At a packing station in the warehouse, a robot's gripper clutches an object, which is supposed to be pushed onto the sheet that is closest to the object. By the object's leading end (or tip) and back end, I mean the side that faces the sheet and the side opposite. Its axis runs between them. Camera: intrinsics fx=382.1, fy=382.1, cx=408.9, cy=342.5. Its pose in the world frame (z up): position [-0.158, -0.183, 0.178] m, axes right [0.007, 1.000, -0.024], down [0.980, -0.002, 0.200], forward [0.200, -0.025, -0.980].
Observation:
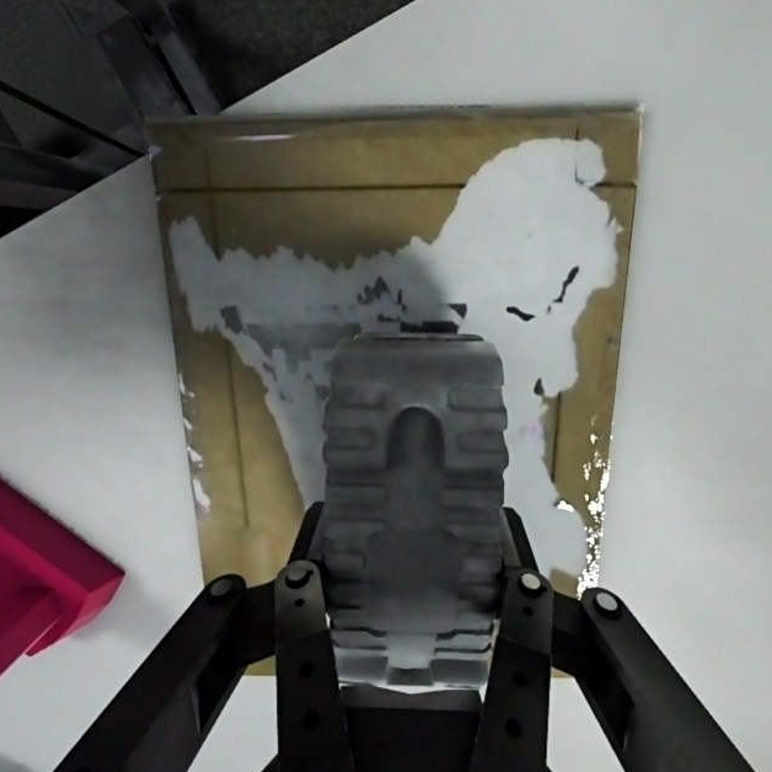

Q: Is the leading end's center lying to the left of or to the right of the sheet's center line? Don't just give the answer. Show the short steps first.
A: Leading end at (415, 484), sheet at (394, 438)
Gap along the axis ≈ 19.5 mm
Pushed straight on, it lands at (416, 462)
Its miss has a component of 23.6 px to the right
Scale that way ≈ 2.02 px/mm
Offset = 23.6 / 2.02 = 11.7 mm
So: Right

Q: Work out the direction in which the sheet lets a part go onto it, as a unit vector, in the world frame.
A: [0.00, 0.00, -1.00]

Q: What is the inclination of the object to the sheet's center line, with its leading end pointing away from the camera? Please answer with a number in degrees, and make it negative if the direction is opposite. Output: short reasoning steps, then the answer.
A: If it were straight, the object would be seen about 32° from end-on
It's seen about 35° from end-on
Its back end leans 35 - 32 = 3° further from the camera, so its leading end points nearer to the camera
So: -3

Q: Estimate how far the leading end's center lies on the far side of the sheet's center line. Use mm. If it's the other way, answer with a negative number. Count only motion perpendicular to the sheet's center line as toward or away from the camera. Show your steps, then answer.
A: Leading end at (415, 484), sheet at (394, 438)
Gap along the axis ≈ 19.5 mm
Pushed straight on, it lands at (416, 462)
Its miss has a component of 21.8 px further from the camera
Scale that way ≈ 1.87 px/mm
Offset = 21.8 / 1.87 = 11.7 mm
So: +11.7

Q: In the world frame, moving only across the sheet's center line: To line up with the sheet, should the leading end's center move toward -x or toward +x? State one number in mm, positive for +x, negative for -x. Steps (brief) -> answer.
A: Move to the right ≈ -11.7 mm, along [0.08, 1.00, 0.00]
Move further from the camera ≈ -11.7 mm, along [1.00, -0.08, 0.00]
x: -11.7 × 0.08 + -11.7 × 1.0 = -12.6 mm
So: -12.6

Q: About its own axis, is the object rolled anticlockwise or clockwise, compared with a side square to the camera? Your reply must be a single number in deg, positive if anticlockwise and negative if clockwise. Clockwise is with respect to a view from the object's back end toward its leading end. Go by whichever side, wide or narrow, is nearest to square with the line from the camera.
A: -1

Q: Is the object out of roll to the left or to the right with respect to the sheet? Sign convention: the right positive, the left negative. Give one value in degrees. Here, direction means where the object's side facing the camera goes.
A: +1

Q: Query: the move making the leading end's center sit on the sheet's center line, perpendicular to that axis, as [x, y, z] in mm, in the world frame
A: [-12.5, -10.7, 0.0]

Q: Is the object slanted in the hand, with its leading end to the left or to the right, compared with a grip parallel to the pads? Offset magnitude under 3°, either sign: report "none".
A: none
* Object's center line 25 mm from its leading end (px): (415, 524)
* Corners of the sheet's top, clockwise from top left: (137, 110), (649, 100), (587, 683), (213, 676)
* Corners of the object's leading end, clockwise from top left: (350, 330), (488, 333), (468, 608), (357, 604)
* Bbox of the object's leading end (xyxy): [350, 330, 488, 608]
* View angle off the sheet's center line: 26°
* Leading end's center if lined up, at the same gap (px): (391, 458)
